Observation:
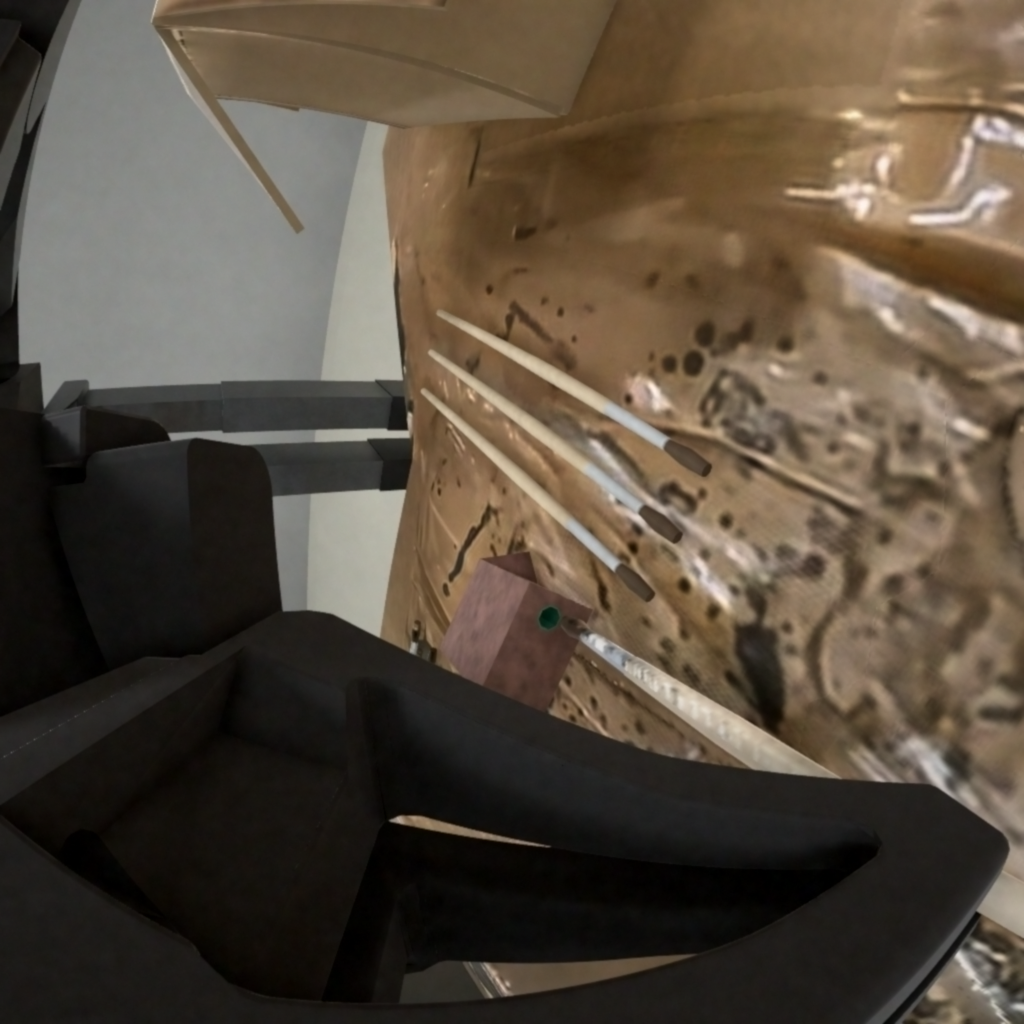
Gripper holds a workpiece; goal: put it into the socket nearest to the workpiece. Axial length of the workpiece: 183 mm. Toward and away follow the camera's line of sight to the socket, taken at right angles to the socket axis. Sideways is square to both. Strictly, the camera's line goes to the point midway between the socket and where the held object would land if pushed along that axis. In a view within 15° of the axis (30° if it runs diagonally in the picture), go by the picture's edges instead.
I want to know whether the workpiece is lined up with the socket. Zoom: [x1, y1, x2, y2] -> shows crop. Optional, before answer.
[530, 560, 660, 690]
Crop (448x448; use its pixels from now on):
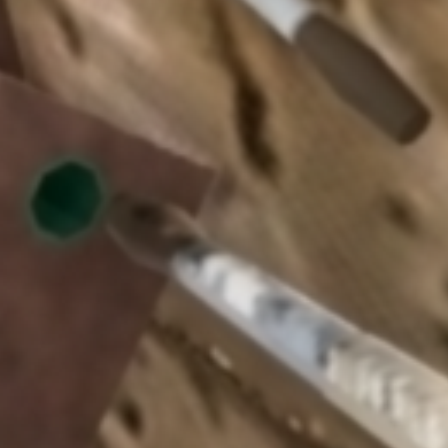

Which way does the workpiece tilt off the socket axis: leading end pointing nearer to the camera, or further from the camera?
Further

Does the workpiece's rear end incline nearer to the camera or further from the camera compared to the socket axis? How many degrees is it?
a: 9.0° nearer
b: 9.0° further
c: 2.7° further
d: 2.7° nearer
a

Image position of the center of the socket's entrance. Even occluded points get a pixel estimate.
[66, 200]

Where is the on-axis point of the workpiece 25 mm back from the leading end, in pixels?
[238, 290]

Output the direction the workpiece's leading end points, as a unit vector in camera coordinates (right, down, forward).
[-0.23, -0.03, 0.97]

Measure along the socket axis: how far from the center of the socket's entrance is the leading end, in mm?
9.9 mm

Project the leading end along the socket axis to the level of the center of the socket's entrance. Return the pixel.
[75, 185]
